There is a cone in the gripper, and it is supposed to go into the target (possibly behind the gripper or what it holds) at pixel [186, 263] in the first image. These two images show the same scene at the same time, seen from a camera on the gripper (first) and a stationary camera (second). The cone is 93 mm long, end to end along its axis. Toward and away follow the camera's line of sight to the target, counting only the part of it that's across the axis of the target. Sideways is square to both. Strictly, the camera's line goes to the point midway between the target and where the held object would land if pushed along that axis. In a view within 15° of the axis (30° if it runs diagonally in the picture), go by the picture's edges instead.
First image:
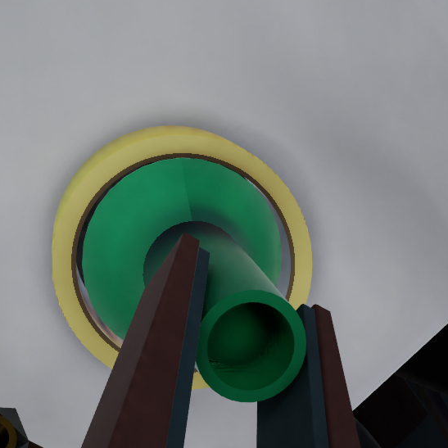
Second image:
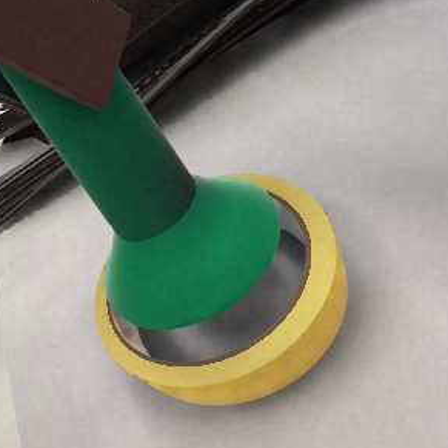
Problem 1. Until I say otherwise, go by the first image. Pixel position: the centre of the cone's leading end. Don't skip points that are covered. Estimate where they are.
(182, 257)
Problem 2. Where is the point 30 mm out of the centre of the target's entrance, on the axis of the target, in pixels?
(200, 289)
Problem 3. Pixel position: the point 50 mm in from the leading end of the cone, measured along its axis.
(209, 296)
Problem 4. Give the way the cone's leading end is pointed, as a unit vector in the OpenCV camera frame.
[-0.12, -0.04, 0.99]
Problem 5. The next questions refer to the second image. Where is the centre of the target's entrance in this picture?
(193, 265)
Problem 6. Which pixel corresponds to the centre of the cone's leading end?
(183, 249)
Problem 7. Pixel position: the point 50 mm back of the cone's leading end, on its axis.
(109, 147)
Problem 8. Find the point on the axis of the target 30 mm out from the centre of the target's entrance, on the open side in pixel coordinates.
(153, 215)
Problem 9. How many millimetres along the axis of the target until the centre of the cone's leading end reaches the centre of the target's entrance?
6 mm
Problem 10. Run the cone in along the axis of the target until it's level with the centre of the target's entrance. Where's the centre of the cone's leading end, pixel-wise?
(189, 257)
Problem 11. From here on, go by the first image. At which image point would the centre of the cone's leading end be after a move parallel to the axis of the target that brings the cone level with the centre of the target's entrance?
(180, 252)
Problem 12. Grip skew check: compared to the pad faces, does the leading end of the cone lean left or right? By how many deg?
left, 1°
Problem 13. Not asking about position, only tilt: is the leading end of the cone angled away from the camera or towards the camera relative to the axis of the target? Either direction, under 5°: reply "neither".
neither
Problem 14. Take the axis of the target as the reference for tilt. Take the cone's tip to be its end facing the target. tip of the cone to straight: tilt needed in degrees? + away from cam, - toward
-2°
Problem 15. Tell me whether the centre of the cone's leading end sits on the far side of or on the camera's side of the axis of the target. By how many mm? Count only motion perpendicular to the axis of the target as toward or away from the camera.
camera's side, 5 mm
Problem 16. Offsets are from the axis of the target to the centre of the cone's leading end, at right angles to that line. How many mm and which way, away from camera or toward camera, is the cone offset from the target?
5 mm toward the camera.
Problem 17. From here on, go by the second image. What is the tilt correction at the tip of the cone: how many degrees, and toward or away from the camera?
2° away from the camera
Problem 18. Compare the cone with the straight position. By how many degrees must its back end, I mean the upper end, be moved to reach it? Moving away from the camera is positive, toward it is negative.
-2°
